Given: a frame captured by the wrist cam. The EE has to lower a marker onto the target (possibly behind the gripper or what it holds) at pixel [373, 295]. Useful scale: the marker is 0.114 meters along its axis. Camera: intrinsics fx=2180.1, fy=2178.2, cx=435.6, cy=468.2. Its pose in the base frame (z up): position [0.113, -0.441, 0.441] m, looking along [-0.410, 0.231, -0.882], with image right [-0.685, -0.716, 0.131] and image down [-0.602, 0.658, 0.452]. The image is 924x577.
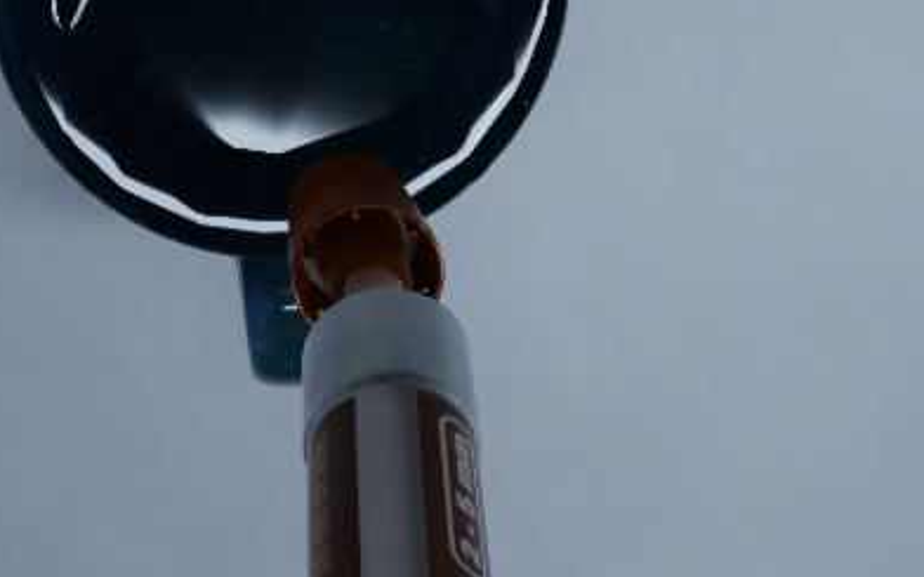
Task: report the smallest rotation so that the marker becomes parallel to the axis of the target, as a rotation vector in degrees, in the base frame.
[11, 5, 0]
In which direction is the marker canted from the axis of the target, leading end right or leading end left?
right
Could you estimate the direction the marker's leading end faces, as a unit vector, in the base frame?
[0.09, -0.19, -0.98]
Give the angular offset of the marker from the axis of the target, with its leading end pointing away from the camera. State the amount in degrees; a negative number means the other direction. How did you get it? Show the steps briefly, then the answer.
If it were straight, the marker would be seen about 25° from end-on
It's seen about 36° from end-on
Its back end leans 36 - 25 = 11° away from the camera, so its leading end points towards the camera
So: -11
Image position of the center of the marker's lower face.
(387, 357)
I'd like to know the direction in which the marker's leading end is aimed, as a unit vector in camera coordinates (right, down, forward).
[-0.05, -0.62, 0.78]
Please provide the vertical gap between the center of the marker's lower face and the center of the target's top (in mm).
17.1 mm
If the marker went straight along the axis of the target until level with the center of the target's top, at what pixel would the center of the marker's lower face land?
(370, 296)
